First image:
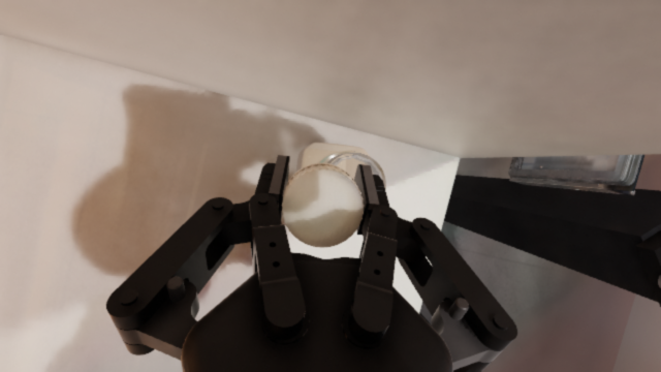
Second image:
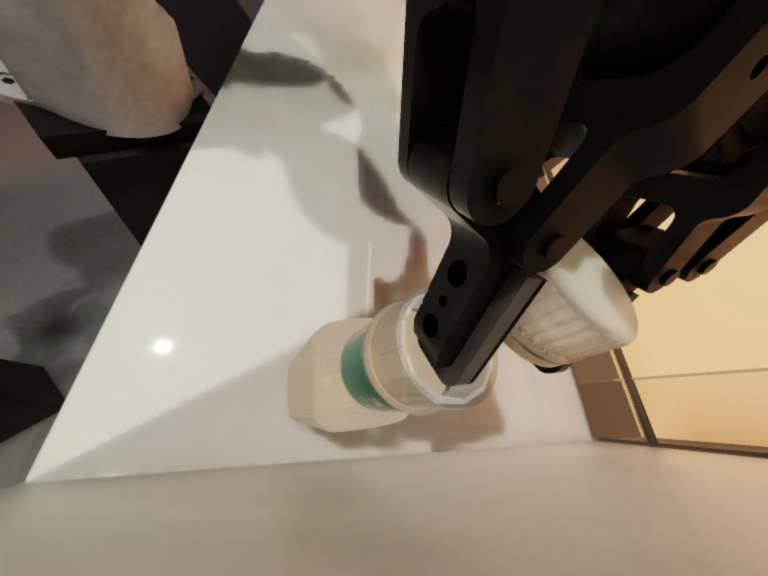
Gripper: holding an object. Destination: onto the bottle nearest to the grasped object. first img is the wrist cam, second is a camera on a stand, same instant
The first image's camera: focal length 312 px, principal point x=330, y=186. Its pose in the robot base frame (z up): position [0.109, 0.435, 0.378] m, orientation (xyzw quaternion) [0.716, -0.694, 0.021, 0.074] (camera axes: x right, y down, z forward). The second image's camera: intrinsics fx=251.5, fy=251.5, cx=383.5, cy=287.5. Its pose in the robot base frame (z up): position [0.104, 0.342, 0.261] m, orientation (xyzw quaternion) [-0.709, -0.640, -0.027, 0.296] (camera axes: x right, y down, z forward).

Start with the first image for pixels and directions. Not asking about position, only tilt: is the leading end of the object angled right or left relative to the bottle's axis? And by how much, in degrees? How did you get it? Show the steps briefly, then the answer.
Leading end at x=321, y=200
10 mm back along its center line: x=322, y=205
If it were straight, that would be at x=323, y=203
The difference has a component of 1.1 px left
At about 1.95 px/mm, that's 1.1 / 1.95 = 0.6 mm
Its back end leans asin(0.6 / 10) = 3° that way, so its leading end points right
Answer: 3 degrees right
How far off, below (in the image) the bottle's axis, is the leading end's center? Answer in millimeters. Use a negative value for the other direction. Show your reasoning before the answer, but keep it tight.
Leading end at x=321, y=200, bottle at x=354, y=185
Gap along the axis ≈ 13.6 mm
Pushed straight on, it lands at x=319, y=197
Its miss has a component of 12.0 px down in the image
Scale that way ≈ 1.7 px/mm
Offset = 12.0 / 1.7 = 7.1 mm
Answer: +7.1
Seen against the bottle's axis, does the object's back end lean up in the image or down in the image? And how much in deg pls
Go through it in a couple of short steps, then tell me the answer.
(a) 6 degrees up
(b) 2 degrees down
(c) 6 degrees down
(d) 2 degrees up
Leading end at x=321, y=200
10 mm back along its center line: x=322, y=205
If it were straight, that would be at x=323, y=203
The difference has a component of 2.1 px down in the image
At about 1.95 px/mm, that's 2.1 / 1.95 = 1.1 mm
Its back end leans asin(1.1 / 10) = 6° that way, so its leading end points up in the image
Answer: c
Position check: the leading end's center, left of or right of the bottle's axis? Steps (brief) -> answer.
Leading end at x=321, y=200, bottle at x=354, y=185
Gap along the axis ≈ 13.6 mm
Pushed straight on, it lands at x=319, y=197
Its miss has a component of 35.4 px left
Scale that way ≈ 1.68 px/mm
Offset = 35.4 / 1.68 = 21.1 mm
Answer: left
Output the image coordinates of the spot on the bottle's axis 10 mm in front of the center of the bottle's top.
x=358, y=186
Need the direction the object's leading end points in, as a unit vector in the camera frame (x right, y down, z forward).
[-0.07, -0.18, 0.98]
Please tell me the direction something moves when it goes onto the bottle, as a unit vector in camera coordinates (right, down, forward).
[-0.13, -0.08, 0.99]
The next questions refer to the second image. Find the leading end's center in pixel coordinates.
x=520, y=302
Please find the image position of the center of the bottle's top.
x=450, y=342
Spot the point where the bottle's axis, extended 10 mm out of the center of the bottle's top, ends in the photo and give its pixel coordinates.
x=472, y=335
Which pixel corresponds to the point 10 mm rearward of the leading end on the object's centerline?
x=550, y=287
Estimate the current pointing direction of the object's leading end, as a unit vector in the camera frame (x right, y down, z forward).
[-0.44, 0.48, 0.76]
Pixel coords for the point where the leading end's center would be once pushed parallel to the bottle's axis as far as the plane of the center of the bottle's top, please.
x=488, y=314
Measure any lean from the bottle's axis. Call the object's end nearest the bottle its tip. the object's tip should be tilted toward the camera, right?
no
